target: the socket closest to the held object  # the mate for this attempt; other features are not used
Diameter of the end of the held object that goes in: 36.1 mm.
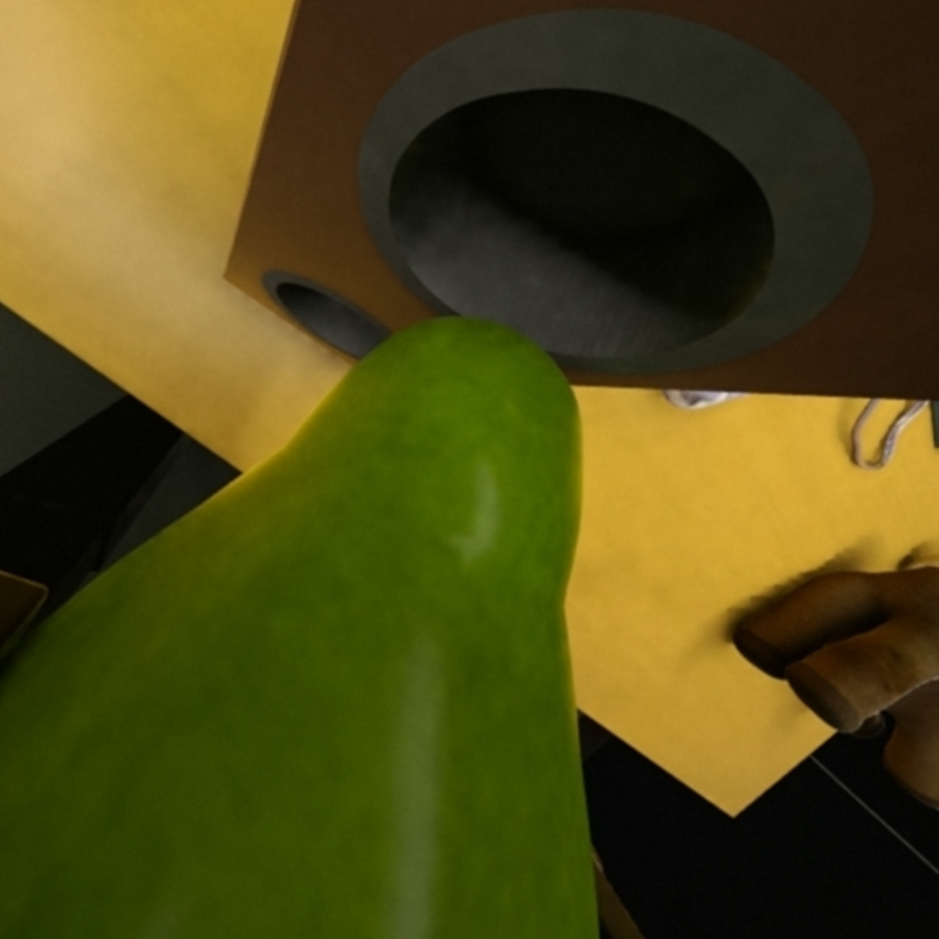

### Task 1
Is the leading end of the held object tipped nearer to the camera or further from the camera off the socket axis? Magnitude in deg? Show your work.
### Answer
If it were straight, the held object would be seen about 64° from end-on
It's seen about 64° from end-on
Its tail end leans 64 - 64 = 0°
Answer: 0 degrees

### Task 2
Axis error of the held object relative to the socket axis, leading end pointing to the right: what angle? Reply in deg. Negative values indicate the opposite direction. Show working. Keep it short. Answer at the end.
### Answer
Leading end at (497, 340)
50 mm back along its center line: (326, 691)
If it were straight, that would be at (323, 690)
The difference has a component of 2.8 px to the right
At about 8.79 px/mm, that's 2.8 / 8.79 = 0.3 mm
Its tail end leans asin(0.3 / 50) = 0° that way
Answer: 0

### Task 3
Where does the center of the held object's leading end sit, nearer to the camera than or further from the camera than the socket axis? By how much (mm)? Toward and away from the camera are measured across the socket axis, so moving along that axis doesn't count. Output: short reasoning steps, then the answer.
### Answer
Leading end at (497, 340), socket at (534, 267)
Gap along the axis ≈ 3.3 mm
Pushed straight in, it lands at (507, 321)
Its miss has a component of 59.2 px further from the camera
Scale that way ≈ 4.42 px/mm
Offset = 59.2 / 4.42 = 13.4 mm
Answer: 13.4 mm further
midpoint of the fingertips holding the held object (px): (266, 696)
